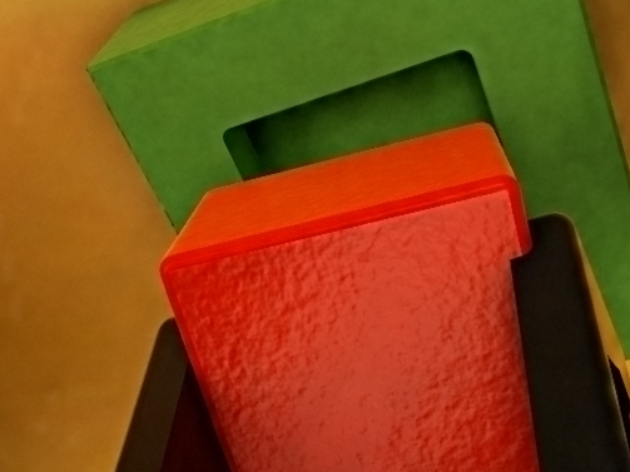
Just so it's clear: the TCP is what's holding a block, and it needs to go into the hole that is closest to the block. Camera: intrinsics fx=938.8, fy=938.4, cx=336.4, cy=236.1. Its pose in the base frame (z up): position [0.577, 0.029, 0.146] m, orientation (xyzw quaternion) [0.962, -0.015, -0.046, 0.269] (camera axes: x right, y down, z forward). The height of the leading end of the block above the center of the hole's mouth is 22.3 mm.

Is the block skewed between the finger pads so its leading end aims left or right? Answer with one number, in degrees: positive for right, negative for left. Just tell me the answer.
-7

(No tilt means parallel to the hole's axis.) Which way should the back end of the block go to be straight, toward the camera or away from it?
Away from the camera, by 12°.

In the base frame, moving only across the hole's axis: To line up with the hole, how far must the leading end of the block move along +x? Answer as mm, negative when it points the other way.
-0.2

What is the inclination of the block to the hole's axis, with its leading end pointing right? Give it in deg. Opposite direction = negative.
-1

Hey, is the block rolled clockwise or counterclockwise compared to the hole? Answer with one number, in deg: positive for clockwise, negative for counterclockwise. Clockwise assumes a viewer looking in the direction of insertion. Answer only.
6

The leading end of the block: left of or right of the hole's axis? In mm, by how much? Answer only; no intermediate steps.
right, 0.2 mm

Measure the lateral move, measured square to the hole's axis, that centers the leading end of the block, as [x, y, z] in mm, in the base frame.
[-0.2, 0.1, 0.0]

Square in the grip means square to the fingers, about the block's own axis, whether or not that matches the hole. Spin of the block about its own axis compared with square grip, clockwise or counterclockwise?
clockwise

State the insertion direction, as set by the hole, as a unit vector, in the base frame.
[0.00, 0.00, -1.00]

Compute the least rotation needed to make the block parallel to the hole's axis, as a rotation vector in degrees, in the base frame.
[12, -2, 0]
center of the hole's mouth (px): (385, 199)
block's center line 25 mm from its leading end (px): (376, 380)
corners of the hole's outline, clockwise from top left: (218, 131), (469, 46), (542, 264), (315, 326)
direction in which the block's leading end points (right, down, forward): [0.06, -0.33, 0.94]
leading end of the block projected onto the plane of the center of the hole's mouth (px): (386, 200)
